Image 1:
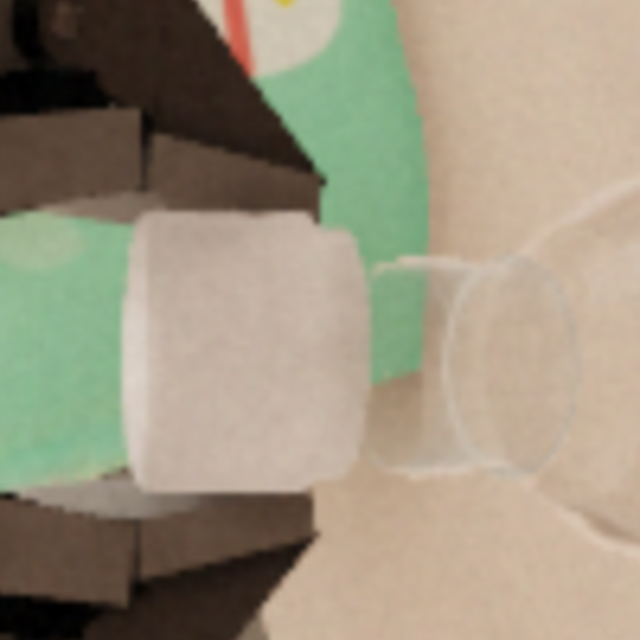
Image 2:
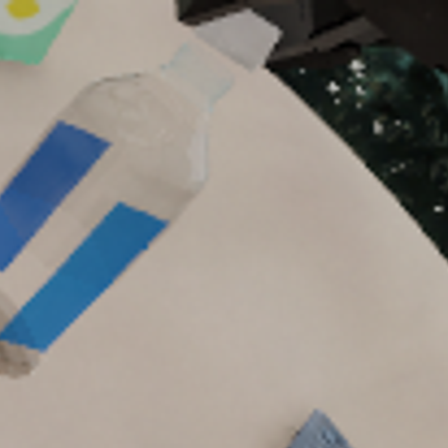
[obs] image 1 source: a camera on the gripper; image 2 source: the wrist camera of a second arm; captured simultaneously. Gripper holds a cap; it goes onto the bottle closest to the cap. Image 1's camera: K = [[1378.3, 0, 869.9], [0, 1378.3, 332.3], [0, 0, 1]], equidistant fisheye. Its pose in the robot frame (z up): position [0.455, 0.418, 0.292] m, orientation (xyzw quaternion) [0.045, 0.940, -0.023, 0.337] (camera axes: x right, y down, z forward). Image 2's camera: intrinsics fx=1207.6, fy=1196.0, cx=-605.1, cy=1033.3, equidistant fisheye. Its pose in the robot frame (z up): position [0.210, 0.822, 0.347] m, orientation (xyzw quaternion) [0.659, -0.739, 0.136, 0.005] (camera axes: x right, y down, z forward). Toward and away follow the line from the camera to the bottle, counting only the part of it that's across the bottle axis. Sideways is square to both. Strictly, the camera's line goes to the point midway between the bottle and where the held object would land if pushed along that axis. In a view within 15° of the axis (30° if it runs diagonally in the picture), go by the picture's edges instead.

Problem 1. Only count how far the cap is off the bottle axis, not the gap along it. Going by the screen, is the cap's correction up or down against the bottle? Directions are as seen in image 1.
The correction is down on the screen.
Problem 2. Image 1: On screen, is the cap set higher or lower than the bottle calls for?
higher
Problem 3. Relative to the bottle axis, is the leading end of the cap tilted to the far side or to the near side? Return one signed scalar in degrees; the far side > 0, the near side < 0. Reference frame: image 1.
-14
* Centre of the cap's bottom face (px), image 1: (338, 353)
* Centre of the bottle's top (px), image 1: (400, 366)
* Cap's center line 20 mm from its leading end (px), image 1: (172, 350)
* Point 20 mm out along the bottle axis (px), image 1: (253, 366)
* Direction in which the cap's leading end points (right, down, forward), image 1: [0.81, 0.02, 0.59]
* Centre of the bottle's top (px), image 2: (208, 64)
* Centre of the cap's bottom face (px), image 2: (222, 52)
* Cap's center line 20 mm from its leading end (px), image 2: (243, 17)
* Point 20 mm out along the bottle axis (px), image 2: (234, 34)
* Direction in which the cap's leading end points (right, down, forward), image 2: [-0.18, 0.43, 0.88]
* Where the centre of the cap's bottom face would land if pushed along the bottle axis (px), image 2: (211, 66)
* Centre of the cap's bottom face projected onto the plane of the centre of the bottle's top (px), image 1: (401, 353)
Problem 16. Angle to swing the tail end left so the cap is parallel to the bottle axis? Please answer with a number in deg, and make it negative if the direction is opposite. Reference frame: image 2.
-9
